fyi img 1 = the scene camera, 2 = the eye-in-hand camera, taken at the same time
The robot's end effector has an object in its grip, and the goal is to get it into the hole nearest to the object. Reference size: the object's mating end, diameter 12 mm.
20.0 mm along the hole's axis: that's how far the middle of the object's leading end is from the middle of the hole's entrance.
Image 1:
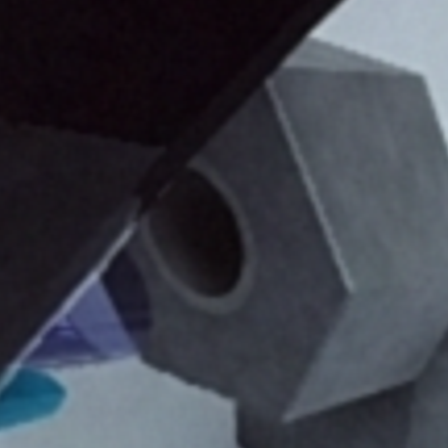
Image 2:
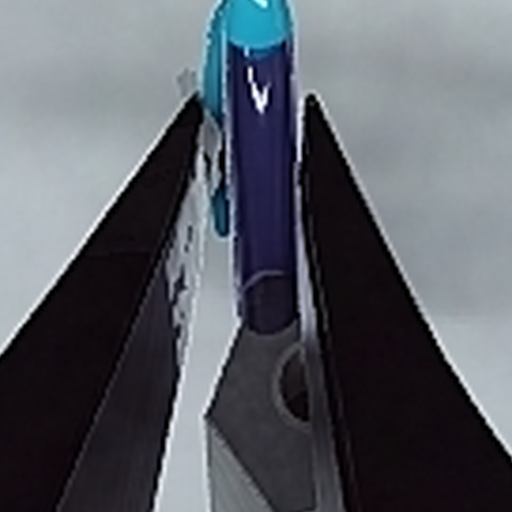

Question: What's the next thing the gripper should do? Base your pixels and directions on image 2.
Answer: Swing the object's back end 4° to the far side, pivoting on its leading end. Shift the object 7.9 mm right. Then guide it straight in.
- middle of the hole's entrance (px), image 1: (194, 232)
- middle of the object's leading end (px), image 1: (99, 292)
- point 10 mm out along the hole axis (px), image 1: (118, 241)
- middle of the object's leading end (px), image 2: (268, 299)
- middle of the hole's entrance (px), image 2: (314, 382)
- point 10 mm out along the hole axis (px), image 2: (313, 339)
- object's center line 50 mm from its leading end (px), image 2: (260, 62)
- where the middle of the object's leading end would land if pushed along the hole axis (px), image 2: (271, 386)
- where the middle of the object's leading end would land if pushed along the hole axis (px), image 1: (254, 268)
